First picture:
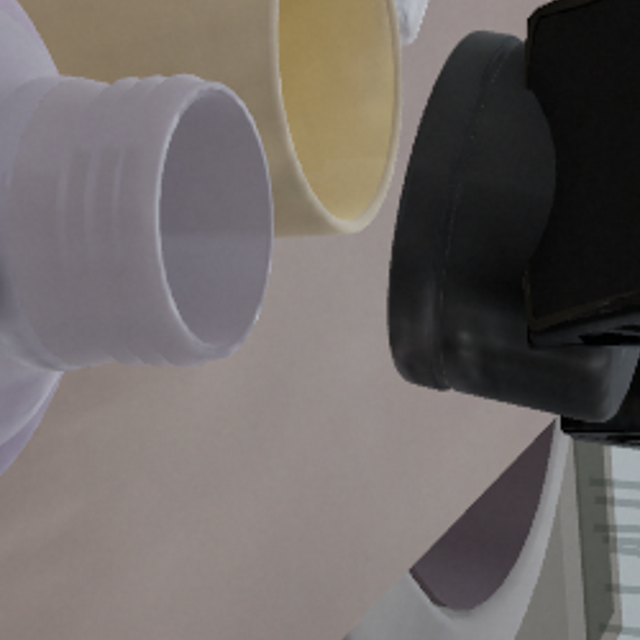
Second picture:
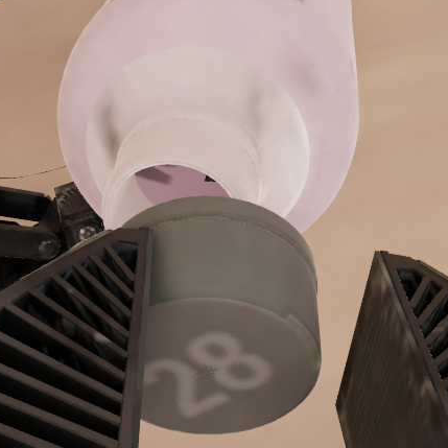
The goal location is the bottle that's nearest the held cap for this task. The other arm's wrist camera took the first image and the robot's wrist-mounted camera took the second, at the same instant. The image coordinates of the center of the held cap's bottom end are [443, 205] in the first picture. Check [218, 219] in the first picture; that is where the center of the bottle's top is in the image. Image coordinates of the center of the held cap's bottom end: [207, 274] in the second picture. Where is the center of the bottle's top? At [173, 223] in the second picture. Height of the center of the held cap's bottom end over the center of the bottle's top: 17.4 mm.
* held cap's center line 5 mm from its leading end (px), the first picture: [500, 217]
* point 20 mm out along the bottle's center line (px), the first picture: [442, 216]
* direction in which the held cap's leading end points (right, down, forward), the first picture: [-0.89, -0.18, 0.42]
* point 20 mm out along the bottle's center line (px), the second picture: [150, 295]
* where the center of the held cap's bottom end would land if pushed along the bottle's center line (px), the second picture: [221, 212]
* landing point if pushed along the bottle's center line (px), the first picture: [258, 208]
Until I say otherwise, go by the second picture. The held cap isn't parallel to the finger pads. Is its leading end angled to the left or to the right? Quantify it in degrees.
0°
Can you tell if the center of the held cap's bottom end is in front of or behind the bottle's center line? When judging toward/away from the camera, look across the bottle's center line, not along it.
in front
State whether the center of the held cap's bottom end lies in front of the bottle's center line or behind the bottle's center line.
in front
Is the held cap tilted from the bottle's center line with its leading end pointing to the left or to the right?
left
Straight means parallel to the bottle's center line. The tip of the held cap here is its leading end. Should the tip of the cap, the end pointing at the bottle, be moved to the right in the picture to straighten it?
Yes
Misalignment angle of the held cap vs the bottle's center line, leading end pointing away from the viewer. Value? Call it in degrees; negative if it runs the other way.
-10
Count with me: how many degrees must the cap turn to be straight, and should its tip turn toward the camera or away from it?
10 degrees, away from the camera.
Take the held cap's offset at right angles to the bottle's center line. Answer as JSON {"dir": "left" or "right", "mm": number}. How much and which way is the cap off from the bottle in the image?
{"dir": "right", "mm": 7}
